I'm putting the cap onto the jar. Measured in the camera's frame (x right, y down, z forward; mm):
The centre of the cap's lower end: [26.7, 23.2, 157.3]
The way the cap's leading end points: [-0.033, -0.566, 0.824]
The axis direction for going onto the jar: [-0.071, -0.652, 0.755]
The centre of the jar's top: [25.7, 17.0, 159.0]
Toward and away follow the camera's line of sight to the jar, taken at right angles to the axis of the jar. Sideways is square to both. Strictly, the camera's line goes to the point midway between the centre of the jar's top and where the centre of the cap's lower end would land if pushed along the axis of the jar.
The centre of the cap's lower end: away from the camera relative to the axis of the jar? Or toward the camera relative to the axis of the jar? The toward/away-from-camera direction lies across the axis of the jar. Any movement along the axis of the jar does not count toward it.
away
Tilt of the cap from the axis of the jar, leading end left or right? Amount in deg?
0 degrees
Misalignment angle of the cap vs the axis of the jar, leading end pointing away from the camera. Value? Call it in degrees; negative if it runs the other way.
7
